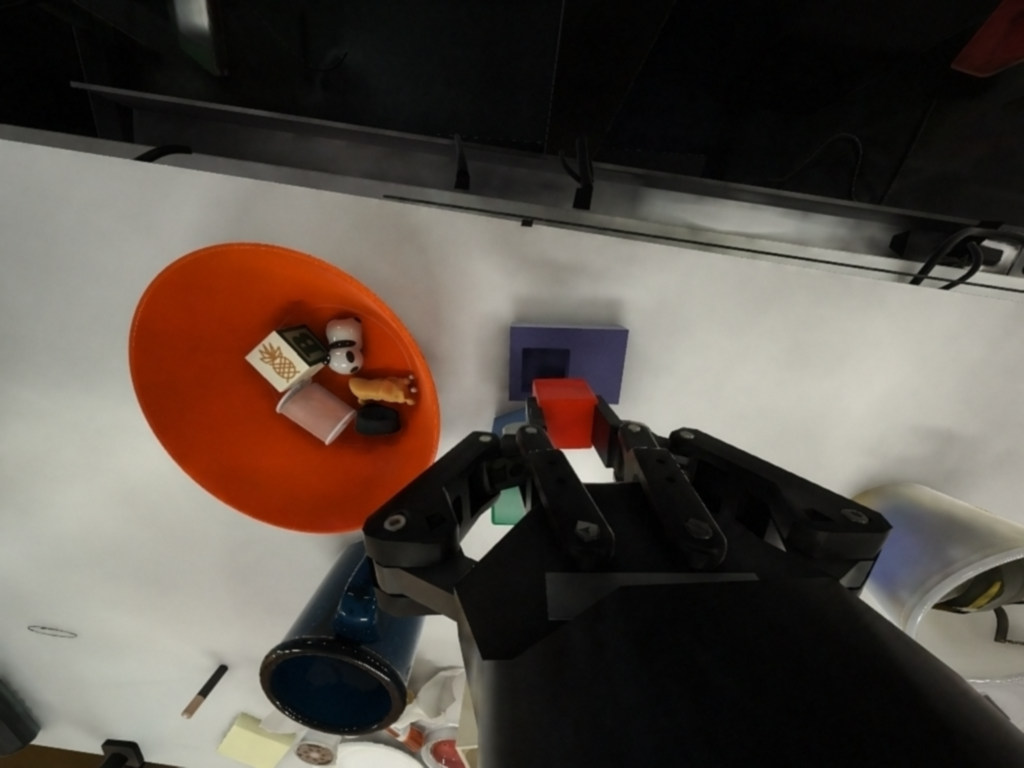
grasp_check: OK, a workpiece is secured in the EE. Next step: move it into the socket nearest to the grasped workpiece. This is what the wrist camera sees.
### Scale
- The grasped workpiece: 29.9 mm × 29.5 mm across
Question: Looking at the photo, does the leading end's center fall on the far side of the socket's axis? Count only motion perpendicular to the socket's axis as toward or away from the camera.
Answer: Yes
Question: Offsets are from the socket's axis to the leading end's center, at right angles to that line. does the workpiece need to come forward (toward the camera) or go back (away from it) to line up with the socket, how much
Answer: forward, 11.5 mm
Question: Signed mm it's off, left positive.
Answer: -3.8 mm
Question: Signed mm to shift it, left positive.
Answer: 3.8 mm
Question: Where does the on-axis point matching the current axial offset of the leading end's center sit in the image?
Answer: x=547, y=384
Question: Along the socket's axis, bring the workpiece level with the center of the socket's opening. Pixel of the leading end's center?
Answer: x=553, y=385
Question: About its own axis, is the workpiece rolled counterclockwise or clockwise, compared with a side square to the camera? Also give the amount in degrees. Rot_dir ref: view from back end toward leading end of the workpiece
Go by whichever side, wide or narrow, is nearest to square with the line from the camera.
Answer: Clockwise, 21 deg
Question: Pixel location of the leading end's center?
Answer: x=557, y=401
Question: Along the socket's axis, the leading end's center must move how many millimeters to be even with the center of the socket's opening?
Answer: 27.3 mm
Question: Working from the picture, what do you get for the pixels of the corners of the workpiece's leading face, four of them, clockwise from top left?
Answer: x=532, y=378, x=584, y=377, x=580, y=422, x=531, y=423
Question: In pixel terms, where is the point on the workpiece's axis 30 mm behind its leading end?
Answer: x=566, y=426
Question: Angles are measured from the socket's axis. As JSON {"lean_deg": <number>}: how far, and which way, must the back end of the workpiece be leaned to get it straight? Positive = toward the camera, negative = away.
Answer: {"lean_deg": 4}
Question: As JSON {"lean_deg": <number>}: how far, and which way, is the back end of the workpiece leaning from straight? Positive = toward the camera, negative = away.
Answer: {"lean_deg": -4}
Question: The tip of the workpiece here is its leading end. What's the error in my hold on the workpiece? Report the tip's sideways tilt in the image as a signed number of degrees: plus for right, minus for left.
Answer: -3°
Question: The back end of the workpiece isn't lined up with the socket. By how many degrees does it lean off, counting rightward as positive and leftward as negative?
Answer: +3°
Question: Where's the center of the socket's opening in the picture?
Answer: x=544, y=371
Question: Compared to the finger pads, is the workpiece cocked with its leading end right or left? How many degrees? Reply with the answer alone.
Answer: 0 deg
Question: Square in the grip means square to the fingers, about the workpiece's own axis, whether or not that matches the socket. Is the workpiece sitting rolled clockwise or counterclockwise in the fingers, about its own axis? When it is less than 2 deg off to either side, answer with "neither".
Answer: neither
